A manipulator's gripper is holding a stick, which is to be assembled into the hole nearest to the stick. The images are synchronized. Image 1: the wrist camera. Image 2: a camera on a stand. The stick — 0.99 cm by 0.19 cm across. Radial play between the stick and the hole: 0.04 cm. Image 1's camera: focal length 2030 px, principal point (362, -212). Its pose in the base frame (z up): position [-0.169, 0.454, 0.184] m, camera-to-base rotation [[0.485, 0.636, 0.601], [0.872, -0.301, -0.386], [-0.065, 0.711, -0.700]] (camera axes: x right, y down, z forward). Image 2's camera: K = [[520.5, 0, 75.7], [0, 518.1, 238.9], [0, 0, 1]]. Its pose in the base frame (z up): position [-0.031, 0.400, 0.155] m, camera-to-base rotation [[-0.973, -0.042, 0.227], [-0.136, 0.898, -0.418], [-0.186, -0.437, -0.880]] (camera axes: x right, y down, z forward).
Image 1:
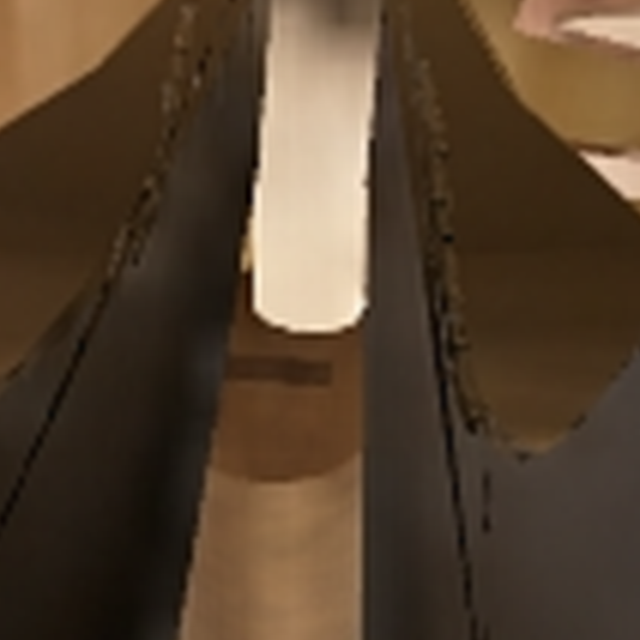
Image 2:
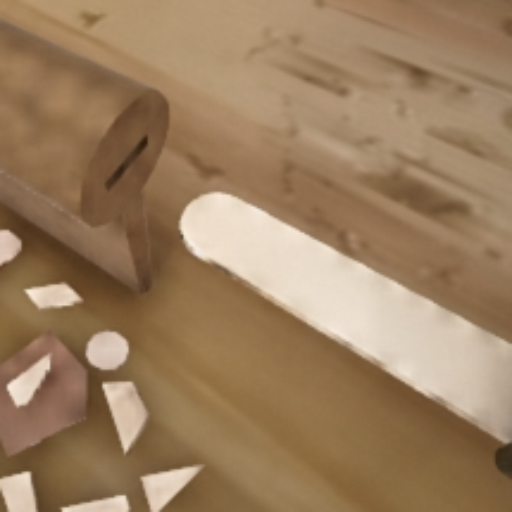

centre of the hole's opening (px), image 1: (276, 369)
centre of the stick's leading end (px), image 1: (306, 323)
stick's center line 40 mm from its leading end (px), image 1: (321, 54)
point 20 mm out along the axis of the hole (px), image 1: (277, 258)
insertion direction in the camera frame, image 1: [-0.04, 0.70, 0.71]
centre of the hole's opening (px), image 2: (127, 163)
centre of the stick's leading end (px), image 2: (186, 209)
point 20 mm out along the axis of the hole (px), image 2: (242, 225)
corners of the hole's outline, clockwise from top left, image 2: (146, 133), (148, 144), (107, 192), (105, 183)
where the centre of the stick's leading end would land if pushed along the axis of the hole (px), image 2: (114, 169)
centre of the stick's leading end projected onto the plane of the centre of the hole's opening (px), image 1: (304, 391)
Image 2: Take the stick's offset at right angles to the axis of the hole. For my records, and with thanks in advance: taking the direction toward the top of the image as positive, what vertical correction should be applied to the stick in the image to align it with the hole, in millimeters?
+1.7 mm
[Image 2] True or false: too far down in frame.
True
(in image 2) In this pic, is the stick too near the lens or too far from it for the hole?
Too near
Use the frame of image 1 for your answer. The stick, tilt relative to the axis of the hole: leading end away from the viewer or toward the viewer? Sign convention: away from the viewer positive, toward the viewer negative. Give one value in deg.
-0.3
